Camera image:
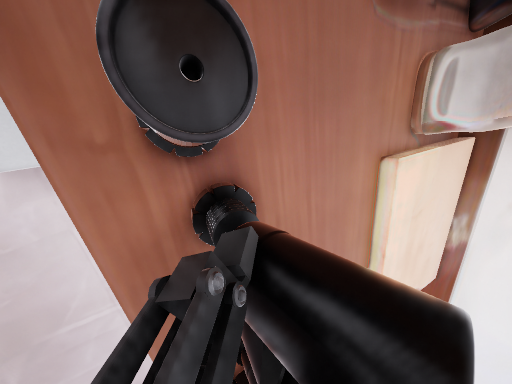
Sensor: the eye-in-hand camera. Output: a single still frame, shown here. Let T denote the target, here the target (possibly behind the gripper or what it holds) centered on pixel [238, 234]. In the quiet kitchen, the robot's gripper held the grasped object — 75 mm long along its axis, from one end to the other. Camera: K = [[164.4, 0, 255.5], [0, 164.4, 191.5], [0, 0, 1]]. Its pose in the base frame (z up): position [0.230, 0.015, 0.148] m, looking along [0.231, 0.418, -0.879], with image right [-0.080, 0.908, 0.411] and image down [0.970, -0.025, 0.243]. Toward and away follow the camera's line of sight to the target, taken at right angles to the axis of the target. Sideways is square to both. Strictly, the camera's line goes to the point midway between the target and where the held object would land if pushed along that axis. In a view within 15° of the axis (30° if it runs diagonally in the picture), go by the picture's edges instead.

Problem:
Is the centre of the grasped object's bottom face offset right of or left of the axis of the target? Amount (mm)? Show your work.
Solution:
Leading end at x=248, y=258, target at x=238, y=234
Gap along the axis ≈ 24.6 mm
Pushed straight on, it lands at x=235, y=237
Its miss has a component of 4.3 px left
Scale that way ≈ 1.48 px/mm
Offset = 4.3 / 1.48 = 2.9 mm
=> Left, 2.9 mm
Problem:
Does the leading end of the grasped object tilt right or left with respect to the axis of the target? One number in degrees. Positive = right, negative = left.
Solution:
-16
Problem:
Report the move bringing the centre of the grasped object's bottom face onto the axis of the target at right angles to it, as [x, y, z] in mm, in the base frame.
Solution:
[-1.9, 2.2, 0.0]
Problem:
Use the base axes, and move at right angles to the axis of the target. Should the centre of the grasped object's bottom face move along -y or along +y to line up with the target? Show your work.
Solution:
Move right ≈ 2.9 mm, along [-0.52, 0.85, 0.00]
Move farther from the camera ≈ -0.5 mm, along [0.85, 0.52, 0.00]
y: 2.9 × 0.85 + -0.5 × 0.52 = 2.2 mm
=> +y
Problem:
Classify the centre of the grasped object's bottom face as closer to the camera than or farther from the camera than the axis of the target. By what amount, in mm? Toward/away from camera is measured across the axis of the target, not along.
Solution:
Farther, 0.5 mm
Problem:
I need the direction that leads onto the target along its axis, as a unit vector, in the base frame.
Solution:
[0.00, 0.00, -1.00]
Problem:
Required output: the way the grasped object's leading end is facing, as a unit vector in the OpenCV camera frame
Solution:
[-0.64, -0.12, 0.76]
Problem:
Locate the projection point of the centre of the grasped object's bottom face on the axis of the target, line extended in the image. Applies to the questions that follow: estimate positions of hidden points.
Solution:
x=252, y=254
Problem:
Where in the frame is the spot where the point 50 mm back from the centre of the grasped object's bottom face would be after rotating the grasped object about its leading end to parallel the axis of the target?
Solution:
x=310, y=358
